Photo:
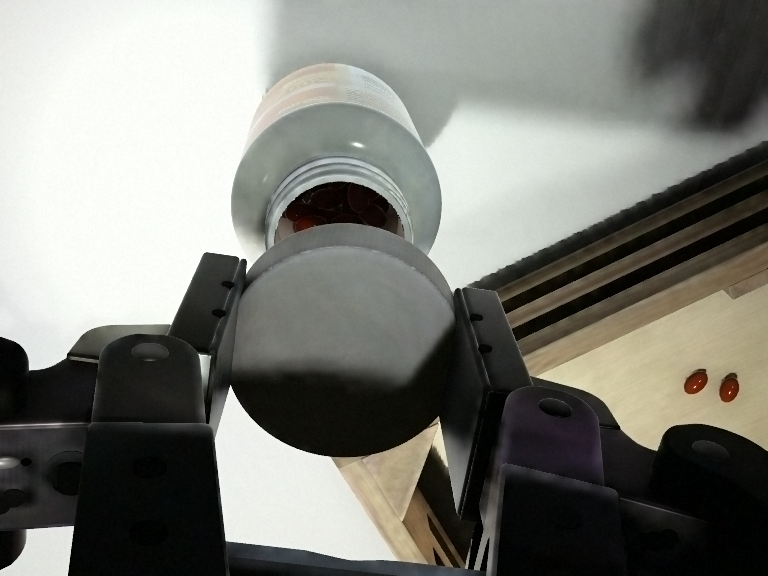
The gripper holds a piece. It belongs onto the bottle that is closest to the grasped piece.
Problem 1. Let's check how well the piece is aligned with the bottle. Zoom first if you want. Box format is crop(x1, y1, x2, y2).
crop(70, 40, 520, 490)
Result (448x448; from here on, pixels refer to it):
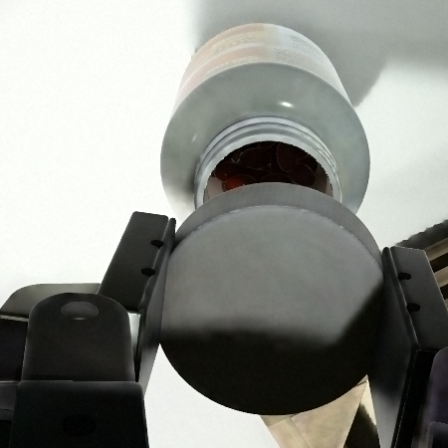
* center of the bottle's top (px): (268, 203)
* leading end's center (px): (273, 288)
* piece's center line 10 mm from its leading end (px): (272, 314)
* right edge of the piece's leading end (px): (386, 282)
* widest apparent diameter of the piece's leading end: 225 px
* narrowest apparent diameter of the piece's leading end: 202 px
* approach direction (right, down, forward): [-0.08, -0.40, 0.91]
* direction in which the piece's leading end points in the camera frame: [-0.02, -0.40, 0.92]
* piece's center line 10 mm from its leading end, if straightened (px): (276, 315)
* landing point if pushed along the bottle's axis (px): (265, 182)
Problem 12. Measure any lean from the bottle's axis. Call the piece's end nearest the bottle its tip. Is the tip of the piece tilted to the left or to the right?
The tip is tilted to the right.
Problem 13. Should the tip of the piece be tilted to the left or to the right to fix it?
The tip should be tilted to the left.
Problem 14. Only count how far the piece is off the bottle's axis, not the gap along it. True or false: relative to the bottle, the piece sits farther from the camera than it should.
False
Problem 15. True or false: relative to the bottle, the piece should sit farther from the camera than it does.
True
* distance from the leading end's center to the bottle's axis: 0.55 cm
